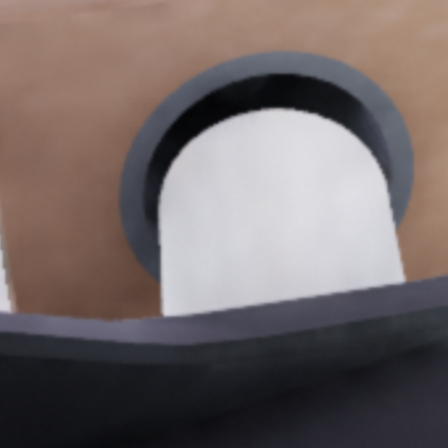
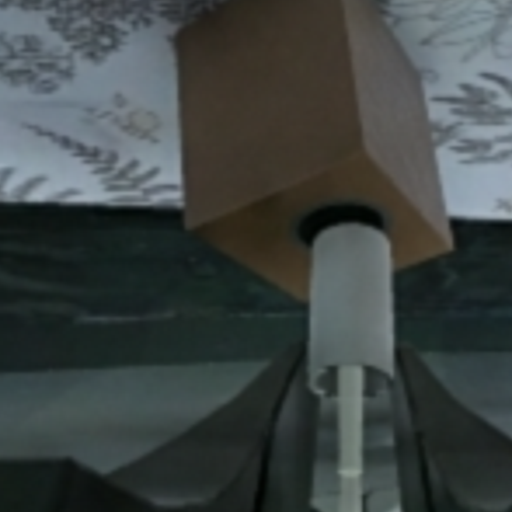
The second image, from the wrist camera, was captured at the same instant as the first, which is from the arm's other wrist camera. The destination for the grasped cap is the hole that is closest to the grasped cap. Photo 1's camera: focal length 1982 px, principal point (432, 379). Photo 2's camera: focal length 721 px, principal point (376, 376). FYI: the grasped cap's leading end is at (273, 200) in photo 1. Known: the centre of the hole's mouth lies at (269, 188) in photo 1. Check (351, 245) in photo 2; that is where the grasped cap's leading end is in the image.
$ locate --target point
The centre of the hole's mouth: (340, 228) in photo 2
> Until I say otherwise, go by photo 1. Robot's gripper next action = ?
Swing the grasped cap's back end 9.8° right, pivoting on its leading end. Move the grasped cap 2 mm farther from the camera. Then push it straight in.
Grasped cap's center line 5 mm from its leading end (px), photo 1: (278, 243)
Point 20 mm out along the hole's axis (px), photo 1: (340, 346)
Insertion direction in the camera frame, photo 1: [-0.29, -0.57, 0.77]
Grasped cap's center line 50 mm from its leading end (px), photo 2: (350, 487)
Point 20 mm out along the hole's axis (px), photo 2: (352, 317)
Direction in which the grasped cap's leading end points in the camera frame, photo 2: [-0.01, -0.90, 0.44]
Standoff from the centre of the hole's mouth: 5 mm
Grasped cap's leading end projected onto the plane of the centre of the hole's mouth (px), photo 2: (348, 223)
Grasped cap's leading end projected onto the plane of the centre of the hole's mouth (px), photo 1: (256, 162)
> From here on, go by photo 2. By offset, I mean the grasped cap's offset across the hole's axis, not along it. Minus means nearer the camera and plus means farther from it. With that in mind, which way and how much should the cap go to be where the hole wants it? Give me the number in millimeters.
+2 mm
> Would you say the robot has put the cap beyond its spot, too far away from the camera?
No
